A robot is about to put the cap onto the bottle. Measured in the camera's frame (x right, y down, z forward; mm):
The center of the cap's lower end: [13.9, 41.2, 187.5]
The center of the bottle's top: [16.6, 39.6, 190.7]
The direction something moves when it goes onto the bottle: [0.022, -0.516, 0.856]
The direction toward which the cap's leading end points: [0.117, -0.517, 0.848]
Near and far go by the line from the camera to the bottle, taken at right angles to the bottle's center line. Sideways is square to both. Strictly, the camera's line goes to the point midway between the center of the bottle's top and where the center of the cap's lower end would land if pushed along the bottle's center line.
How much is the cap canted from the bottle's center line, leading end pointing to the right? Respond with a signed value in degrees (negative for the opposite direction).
+5.5
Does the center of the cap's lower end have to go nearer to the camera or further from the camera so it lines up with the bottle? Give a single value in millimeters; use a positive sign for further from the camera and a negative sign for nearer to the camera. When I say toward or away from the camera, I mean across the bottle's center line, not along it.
+0.5
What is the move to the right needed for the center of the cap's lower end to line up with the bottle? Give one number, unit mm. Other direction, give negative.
+2.6
